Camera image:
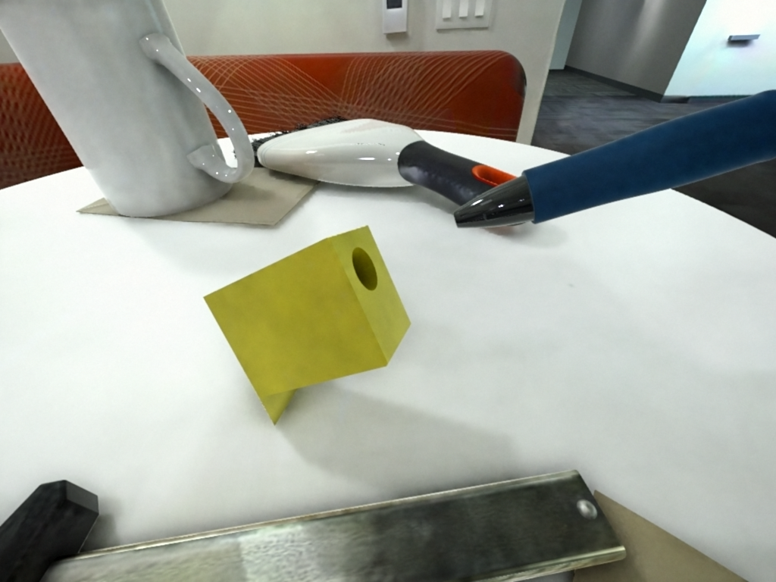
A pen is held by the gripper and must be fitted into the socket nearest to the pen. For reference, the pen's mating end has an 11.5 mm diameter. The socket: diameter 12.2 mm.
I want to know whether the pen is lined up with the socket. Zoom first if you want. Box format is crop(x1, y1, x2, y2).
crop(290, 30, 660, 400)
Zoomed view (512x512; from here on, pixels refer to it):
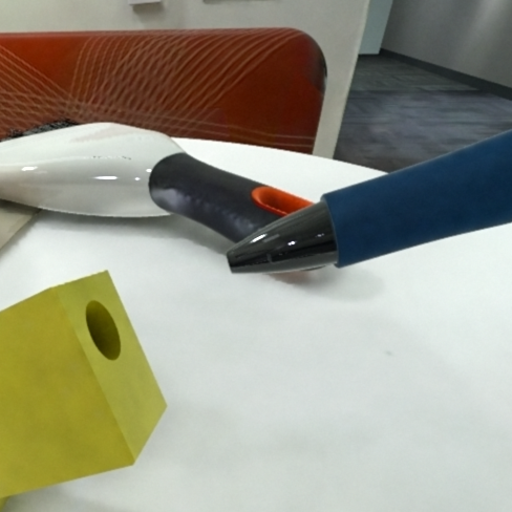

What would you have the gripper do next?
Swing the pen's back end 6° up in the image and 4° towards the camera, pivoting on its leading end. Shift the pen 2.7 mm down in the image and 1.0 mm away from the camera. Then slide it straight in.

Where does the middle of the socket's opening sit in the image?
[104, 330]

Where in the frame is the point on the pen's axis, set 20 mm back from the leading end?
[361, 222]

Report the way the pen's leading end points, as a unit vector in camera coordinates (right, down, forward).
[-0.92, 0.22, 0.32]

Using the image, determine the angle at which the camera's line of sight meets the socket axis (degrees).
64

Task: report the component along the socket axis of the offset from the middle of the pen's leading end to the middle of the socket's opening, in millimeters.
26.1

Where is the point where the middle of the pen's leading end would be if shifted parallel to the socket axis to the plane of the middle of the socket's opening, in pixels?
[96, 318]
